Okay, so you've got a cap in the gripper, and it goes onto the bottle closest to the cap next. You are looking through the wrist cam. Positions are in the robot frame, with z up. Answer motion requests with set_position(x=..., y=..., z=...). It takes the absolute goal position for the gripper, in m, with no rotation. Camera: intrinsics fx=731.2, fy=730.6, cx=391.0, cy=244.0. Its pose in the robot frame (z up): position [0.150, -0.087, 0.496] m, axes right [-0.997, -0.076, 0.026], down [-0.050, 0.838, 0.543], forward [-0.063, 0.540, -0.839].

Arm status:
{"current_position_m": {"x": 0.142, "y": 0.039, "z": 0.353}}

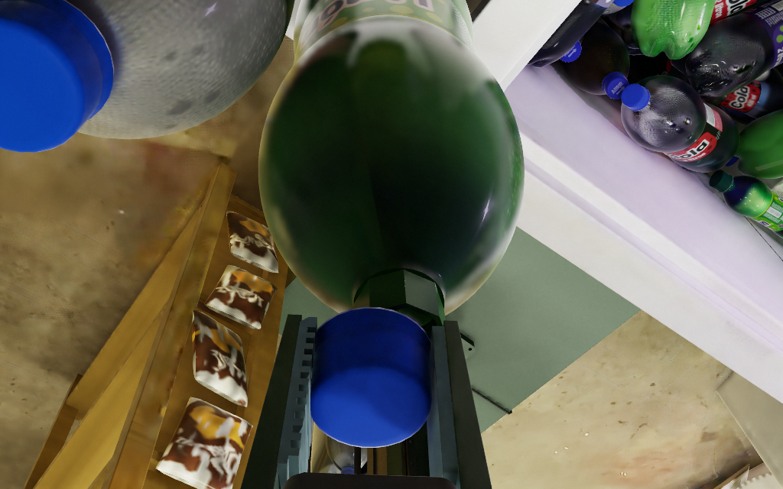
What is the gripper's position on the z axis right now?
0.353 m

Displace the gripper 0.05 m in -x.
set_position(x=0.092, y=0.039, z=0.353)

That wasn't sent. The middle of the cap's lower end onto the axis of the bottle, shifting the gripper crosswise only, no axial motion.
set_position(x=0.134, y=0.039, z=0.353)
